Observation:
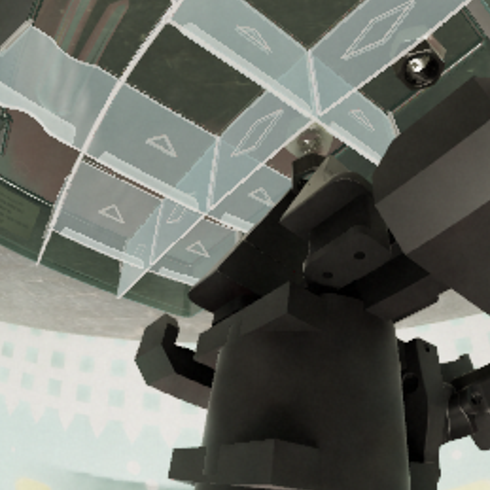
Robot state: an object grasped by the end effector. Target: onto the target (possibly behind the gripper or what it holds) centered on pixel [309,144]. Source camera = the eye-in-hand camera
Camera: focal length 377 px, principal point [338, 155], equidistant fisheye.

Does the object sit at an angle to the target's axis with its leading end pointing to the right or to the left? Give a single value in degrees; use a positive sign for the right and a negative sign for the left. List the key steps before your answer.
Leading end at [311, 168]
10 mm back along its center line: [313, 182]
If it were straight, that would be at [313, 183]
The difference has a component of 0.2 px to the right
At about 2.03 px/mm, that's 0.2 / 2.03 = 0.1 mm
Its rear end leans asin(0.1 / 10) = 1° that way, so its leading end points to the left
Final answer: -1
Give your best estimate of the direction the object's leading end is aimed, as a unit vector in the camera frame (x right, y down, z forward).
[-0.14, -0.66, 0.74]
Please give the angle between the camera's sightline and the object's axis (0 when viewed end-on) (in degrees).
44
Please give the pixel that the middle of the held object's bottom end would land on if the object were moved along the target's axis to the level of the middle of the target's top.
[309, 147]
